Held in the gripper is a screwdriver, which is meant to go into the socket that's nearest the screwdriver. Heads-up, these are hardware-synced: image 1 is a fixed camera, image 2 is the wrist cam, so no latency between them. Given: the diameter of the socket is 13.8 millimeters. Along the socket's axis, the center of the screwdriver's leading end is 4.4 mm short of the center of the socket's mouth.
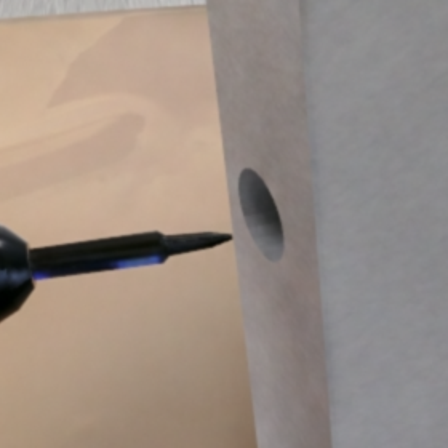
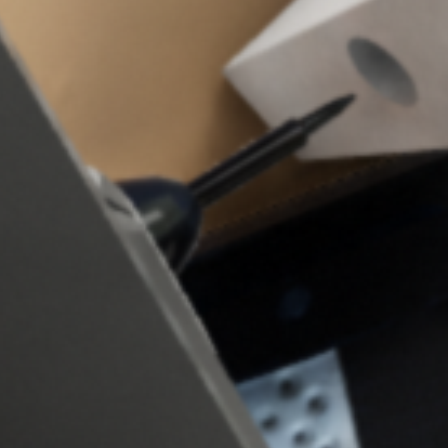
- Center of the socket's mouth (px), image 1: x=259, y=214
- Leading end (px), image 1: x=232, y=236
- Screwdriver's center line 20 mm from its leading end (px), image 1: x=91, y=256
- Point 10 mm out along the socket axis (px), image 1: x=190, y=230
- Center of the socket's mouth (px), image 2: x=381, y=72
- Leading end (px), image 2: x=354, y=95
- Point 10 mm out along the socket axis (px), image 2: x=331, y=119
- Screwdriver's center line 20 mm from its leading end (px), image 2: x=241, y=166
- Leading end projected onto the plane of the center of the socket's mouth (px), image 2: x=376, y=75
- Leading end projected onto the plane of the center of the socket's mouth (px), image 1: x=262, y=229
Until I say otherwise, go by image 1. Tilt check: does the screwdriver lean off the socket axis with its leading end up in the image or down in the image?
Down
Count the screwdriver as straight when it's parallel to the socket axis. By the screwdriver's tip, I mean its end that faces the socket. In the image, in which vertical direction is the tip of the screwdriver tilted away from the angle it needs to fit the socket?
Down
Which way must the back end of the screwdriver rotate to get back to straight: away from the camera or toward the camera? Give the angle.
Toward the camera, 9.9°
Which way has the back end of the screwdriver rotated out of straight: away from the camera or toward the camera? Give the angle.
Away from the camera, 9.9°
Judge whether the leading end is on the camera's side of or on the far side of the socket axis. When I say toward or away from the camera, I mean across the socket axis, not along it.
Far side
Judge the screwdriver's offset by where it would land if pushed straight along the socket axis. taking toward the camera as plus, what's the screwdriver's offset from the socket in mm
-1.0 mm
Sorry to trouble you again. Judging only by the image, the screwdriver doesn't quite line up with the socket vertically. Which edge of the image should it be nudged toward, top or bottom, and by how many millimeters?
Top, 2.1 mm
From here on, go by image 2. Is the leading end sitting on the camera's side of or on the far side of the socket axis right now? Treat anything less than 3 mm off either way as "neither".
neither
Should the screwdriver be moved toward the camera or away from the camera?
toward the camera
